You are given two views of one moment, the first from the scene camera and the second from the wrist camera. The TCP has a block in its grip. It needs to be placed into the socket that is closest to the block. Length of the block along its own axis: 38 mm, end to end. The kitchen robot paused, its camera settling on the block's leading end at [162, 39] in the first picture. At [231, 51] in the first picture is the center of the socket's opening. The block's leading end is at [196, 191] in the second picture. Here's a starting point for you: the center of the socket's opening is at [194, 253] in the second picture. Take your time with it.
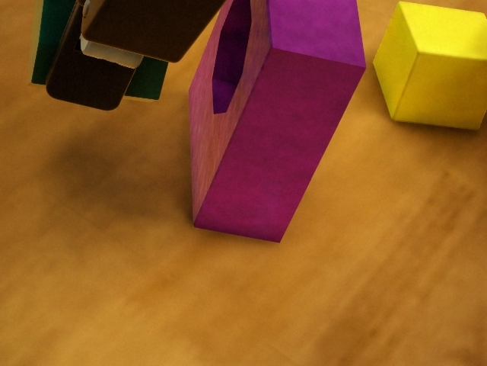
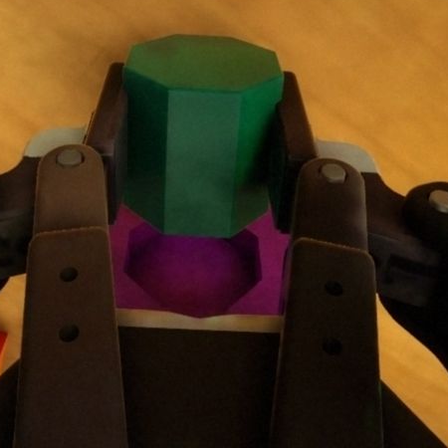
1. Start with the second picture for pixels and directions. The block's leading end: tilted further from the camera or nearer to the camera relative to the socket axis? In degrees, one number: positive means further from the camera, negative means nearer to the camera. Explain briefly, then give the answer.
If it were straight, the block would be seen about 51° from end-on
It's seen about 56° from end-on
Its back end leans 56 - 51 = 5° further from the camera, so its leading end points nearer to the camera
Answer: -5

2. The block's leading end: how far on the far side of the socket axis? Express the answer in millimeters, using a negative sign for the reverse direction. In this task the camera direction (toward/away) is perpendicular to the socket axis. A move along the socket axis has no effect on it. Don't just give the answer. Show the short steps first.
The second picture: leading end at [196, 191], socket at [194, 253]
The first picture: leading end at [162, 39], socket at [231, 51]
Let g be the gap along the axis, d the offset away from the second picture's camera, and s the offset to the right in the second picture
s ≈ -0.5 mm
In the second picture it looks 15.5 mm out along the axis: 0.71 g + 0.7 d = 15.5
In the first picture it looks 20.8 mm out along the axis: 0.97 g + 0.15 d + 0.17 s = 20.8
Solving: g = 21.5 mm, d = 0.4 mm
Answer: 0.4

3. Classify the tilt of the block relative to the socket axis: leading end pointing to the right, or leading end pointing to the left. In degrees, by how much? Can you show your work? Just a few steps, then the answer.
Leading end at [196, 191]
30 mm back along its center line: [202, 88]
If it were straight, that would be at [203, 93]
The difference has a component of 1.1 px to the left
At about 4.09 px/mm, that's 1.1 / 4.09 = 0.3 mm
Its back end leans asin(0.3 / 30) = 1° that way, so its leading end points to the right
Answer: right, 1°

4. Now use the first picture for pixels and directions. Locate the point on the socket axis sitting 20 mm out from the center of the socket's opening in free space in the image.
[167, 38]

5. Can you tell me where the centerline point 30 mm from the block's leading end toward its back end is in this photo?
[63, 25]

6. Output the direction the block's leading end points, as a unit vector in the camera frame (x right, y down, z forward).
[0.97, 0.12, 0.20]

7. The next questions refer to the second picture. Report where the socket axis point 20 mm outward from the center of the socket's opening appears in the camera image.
[198, 197]

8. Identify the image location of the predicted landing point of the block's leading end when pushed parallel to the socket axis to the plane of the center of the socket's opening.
[192, 252]

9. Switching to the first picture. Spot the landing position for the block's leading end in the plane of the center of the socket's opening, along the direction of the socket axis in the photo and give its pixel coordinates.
[230, 53]

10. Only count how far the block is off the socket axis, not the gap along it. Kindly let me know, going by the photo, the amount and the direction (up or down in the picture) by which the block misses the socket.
Down, 0.7 mm

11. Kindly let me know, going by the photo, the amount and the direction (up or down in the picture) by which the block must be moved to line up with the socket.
Up, 0.7 mm
